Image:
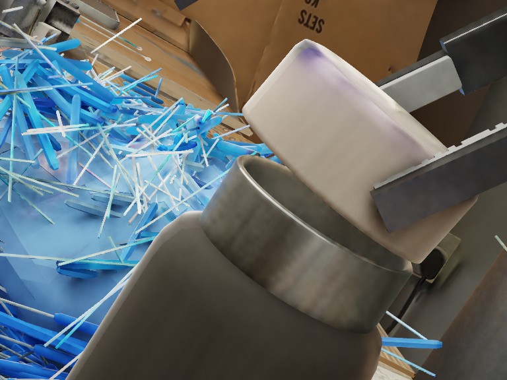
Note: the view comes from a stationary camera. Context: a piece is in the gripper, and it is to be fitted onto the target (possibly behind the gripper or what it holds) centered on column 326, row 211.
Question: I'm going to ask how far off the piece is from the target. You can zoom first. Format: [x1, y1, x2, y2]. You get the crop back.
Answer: [170, 30, 480, 340]
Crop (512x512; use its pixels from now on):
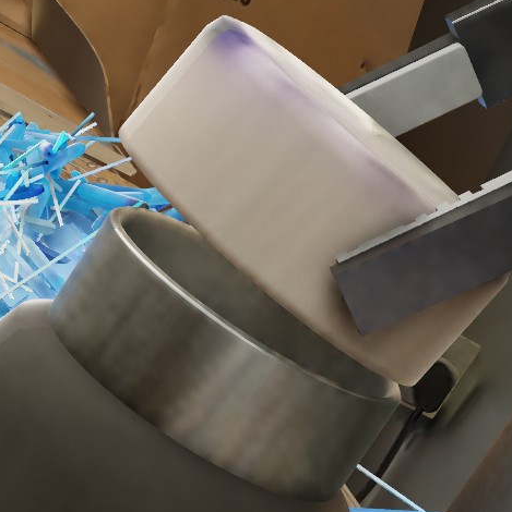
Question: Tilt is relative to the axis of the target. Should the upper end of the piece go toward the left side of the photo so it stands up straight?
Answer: Yes
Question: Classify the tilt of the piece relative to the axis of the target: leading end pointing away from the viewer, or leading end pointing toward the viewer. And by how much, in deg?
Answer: Toward, 1.9 degrees
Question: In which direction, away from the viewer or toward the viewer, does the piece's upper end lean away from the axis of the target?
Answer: Away
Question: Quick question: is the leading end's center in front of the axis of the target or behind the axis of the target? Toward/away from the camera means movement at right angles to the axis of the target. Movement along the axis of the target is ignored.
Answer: Behind
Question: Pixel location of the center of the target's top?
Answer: [258, 300]
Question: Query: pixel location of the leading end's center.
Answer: [268, 254]
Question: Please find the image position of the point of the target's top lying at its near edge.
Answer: [238, 331]
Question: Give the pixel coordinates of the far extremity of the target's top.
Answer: [276, 273]
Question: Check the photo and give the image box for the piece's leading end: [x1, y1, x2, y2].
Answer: [118, 127, 415, 385]
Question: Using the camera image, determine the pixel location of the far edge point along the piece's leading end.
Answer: [282, 232]
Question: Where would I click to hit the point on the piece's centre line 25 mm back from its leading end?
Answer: [362, 146]
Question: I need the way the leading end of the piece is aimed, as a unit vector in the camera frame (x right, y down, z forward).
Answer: [-0.64, 0.75, 0.19]
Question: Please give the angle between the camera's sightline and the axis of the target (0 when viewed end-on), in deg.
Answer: 78.6 degrees
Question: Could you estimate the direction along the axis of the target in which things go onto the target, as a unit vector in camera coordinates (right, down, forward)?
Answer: [-0.53, 0.82, 0.21]
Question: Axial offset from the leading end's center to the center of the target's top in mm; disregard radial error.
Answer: 5.6 mm
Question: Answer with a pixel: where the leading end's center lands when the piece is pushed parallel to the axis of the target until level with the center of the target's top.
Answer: [251, 280]
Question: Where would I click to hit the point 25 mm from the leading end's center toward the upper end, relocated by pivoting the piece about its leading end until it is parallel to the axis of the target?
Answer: [346, 135]
